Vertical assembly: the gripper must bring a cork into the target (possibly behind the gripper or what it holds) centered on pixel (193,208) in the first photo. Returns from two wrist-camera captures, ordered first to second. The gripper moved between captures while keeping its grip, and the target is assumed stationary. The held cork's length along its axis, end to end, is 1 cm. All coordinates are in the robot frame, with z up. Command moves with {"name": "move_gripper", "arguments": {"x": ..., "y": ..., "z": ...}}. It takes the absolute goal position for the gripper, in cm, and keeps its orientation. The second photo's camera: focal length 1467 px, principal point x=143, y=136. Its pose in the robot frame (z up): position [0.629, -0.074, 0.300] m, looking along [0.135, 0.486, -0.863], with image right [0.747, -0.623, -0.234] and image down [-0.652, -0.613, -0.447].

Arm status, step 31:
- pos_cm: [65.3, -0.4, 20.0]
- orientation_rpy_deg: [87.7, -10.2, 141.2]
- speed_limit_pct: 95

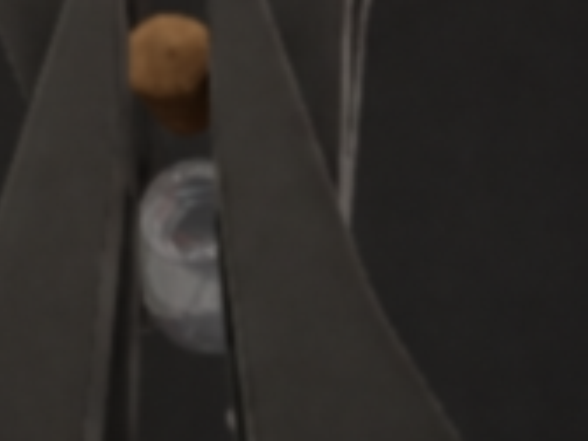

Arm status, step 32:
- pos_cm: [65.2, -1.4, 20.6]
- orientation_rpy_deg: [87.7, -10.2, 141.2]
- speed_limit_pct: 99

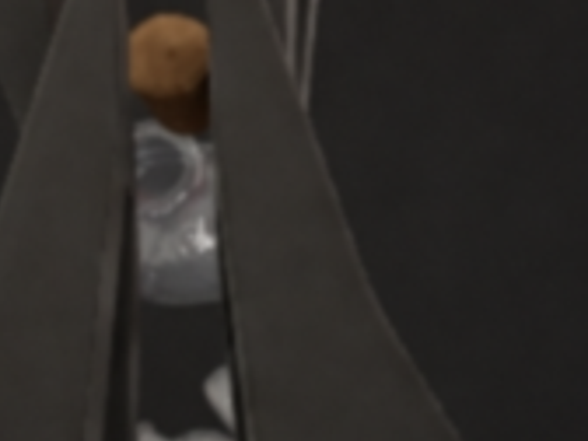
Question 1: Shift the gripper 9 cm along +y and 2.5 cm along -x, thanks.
{"name": "move_gripper", "arguments": {"x": 62.7, "y": 7.6, "z": 20.6}}
